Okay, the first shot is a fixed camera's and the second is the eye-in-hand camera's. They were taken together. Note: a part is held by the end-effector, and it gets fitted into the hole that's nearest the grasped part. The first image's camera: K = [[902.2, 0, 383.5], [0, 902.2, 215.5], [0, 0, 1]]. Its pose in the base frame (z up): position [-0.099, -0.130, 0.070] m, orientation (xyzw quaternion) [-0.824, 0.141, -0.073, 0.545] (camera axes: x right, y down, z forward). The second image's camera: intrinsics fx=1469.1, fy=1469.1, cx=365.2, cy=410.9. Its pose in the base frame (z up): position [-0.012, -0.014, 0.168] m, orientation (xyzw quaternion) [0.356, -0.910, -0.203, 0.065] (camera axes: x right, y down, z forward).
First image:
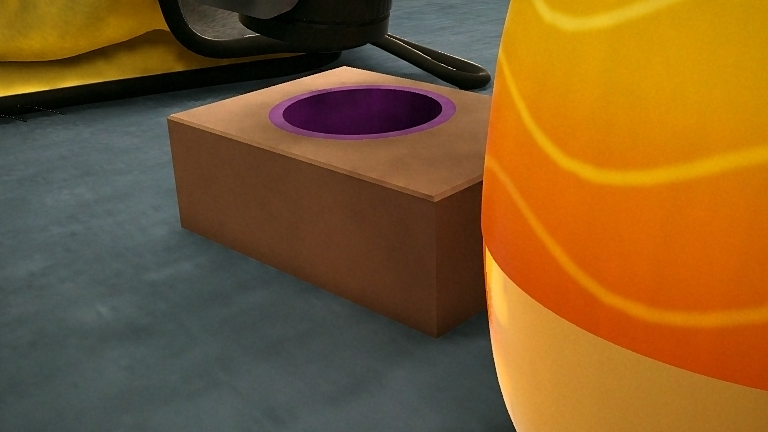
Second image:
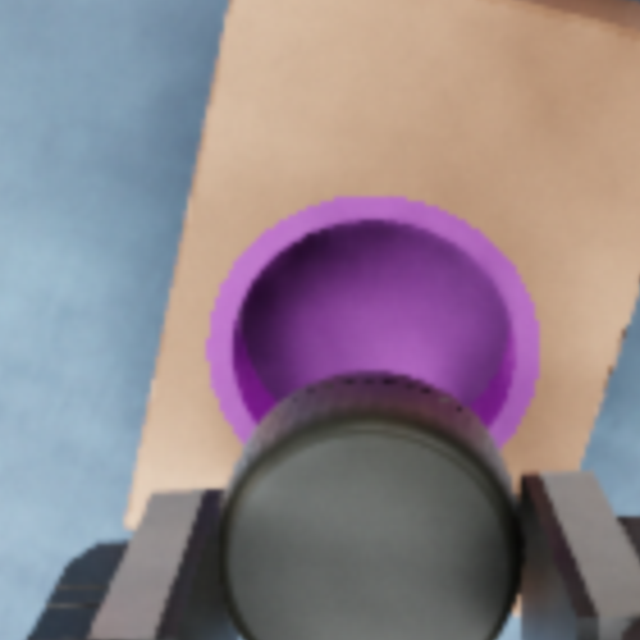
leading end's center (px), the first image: [313, 23]
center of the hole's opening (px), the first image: [362, 109]
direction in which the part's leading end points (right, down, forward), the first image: [-0.11, 0.87, 0.47]
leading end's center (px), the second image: [370, 507]
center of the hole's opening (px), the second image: [373, 356]
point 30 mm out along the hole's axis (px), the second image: [366, 481]
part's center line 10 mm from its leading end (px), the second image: [369, 540]
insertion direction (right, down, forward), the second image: [0.03, -0.42, 0.91]
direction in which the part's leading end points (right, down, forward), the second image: [0.02, -0.25, 0.97]
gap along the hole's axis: 16.1 mm
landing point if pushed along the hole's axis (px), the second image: [374, 439]
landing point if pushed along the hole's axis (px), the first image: [318, 104]
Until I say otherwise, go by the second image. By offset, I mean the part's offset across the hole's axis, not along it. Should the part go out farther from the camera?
No
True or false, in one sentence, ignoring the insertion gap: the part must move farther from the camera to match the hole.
False, it must not move farther from the camera.
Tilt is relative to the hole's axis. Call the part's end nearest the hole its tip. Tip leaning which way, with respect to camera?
Away from the camera.
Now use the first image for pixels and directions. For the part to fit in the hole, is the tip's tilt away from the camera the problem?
Yes
